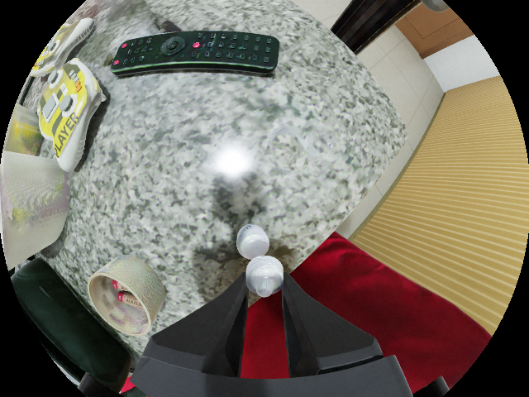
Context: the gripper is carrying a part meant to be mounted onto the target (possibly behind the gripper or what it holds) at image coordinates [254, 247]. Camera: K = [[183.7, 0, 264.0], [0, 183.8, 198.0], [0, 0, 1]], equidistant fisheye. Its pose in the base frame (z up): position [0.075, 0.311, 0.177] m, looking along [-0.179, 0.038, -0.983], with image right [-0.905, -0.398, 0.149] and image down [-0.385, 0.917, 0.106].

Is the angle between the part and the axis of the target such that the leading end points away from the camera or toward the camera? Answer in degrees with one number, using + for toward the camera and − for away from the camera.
8
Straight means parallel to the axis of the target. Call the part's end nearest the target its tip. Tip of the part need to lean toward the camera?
No
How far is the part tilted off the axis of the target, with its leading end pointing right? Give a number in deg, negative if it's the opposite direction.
12
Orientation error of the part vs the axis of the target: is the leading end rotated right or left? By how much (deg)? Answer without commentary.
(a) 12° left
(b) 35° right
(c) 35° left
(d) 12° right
d
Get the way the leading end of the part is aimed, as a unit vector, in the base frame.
[-0.08, -0.23, -0.97]
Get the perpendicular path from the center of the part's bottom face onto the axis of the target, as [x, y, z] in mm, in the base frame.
[1.6, 2.9, 0.0]
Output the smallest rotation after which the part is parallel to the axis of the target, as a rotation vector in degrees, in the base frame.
[13, -5, 0]
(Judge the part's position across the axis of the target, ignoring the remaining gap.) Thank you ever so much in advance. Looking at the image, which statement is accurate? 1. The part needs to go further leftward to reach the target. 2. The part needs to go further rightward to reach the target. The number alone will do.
1
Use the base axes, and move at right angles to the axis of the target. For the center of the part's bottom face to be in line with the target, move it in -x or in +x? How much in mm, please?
+x, 2 mm
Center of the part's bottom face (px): [264, 269]
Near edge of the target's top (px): [251, 238]
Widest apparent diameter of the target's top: 20 px
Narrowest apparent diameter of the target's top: 18 px
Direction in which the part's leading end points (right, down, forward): [0.02, -0.28, 0.96]
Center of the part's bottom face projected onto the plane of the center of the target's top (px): [257, 245]
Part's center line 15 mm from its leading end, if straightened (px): [269, 281]
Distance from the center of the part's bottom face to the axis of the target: 3 mm
